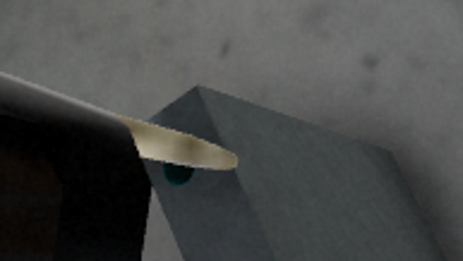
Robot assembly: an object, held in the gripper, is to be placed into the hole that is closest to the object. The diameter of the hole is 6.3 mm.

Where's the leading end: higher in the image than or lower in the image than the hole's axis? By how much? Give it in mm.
3.7 mm higher

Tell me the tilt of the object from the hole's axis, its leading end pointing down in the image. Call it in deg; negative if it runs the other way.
-2

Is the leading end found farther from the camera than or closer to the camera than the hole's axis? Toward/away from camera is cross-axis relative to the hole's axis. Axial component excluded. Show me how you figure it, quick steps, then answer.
Leading end at x=233, y=161, hole at x=179, y=167
Gap along the axis ≈ 0.7 mm
Pushed straight in, it lands at x=235, y=162
Its miss has a component of 52.1 px closer to the camera
Scale that way ≈ 4.8 px/mm
Offset = 52.1 / 4.8 = 10.9 mm
Final answer: Closer

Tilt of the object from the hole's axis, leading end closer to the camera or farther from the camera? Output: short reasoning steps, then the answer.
Leading end at x=233, y=161
20 mm back along its center line: x=173, y=146
If it were straight, that would be at x=159, y=138
The difference has a component of 14.4 px closer to the camera
At about 4.94 px/mm, that's 14.4 / 4.94 = 2.9 mm
Its rear end leans asin(2.9 / 20) = 8° that way, so its leading end points farther from the camera
Final answer: Farther
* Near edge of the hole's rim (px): x=193, y=171
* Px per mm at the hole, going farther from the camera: 4.7
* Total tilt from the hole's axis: 9°
